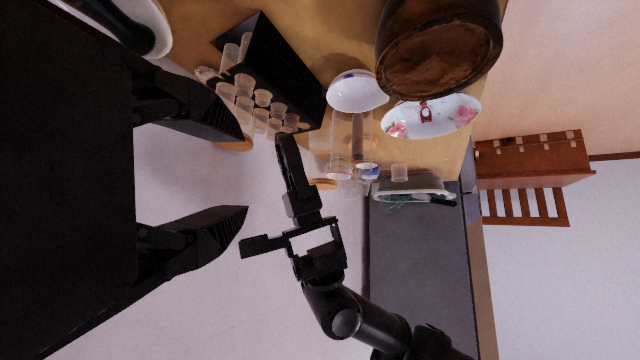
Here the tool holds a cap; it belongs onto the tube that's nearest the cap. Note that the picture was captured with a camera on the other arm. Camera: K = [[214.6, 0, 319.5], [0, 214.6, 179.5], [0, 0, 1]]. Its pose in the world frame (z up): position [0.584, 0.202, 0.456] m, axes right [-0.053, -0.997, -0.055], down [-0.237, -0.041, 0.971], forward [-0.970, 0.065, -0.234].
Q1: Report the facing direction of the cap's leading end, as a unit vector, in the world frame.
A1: [0.04, 0.05, -1.00]

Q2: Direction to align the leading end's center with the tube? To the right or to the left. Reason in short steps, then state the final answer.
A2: Leading end at (282, 135), tube at (290, 129)
Gap along the axis ≈ 13.6 mm
Pushed straight on, it lands at (283, 128)
Its miss has a component of 7.4 px to the left
Scale that way ≈ 0.52 px/mm
Offset = 7.4 / 0.52 = 14.2 mm
Final answer: Right

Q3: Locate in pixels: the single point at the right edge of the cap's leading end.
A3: (290, 135)

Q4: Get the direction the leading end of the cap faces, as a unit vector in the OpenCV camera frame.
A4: [0.00, -0.98, 0.20]
